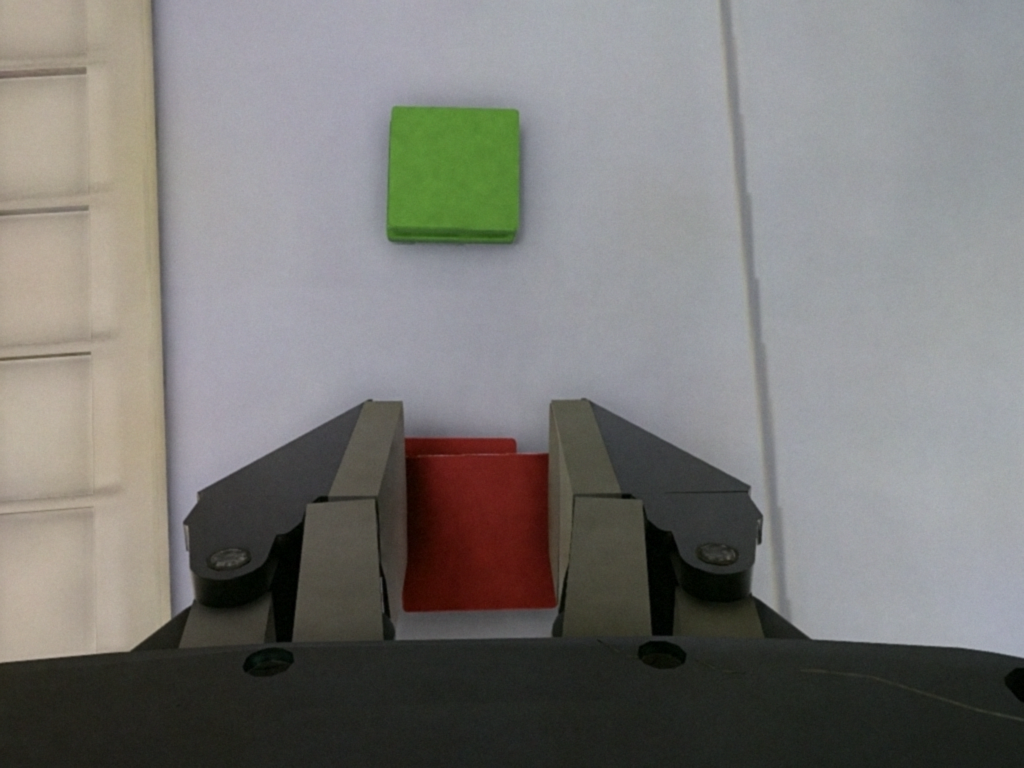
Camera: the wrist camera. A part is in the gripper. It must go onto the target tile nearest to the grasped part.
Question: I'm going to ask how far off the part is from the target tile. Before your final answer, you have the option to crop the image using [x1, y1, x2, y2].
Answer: [320, 380, 690, 750]
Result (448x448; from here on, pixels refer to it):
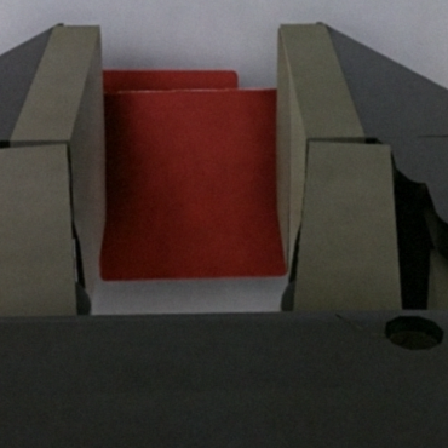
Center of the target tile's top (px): (155, 151)
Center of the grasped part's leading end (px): (192, 182)
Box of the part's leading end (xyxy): [98, 88, 286, 277]
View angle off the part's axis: 6 degrees
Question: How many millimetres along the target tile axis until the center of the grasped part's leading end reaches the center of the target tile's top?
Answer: Hard to tell when looking along the axis: roughly 8 to 26 mm. A side view would settle it.
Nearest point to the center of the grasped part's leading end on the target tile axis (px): (152, 146)
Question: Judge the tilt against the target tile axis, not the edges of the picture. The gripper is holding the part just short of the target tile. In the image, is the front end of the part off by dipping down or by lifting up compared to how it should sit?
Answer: up
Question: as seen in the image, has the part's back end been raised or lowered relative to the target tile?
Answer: it's been lowered.
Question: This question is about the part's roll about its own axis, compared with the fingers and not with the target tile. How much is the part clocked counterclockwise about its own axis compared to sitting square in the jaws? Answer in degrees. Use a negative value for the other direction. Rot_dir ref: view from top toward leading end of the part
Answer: 1
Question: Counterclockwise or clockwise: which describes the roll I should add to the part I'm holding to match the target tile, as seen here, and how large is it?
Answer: Clockwise, 2°.
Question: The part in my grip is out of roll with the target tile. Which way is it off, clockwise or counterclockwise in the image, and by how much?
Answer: Counterclockwise, by 2°.
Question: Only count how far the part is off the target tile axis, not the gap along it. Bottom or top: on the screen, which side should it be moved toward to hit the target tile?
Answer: top
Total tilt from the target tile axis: 7 degrees
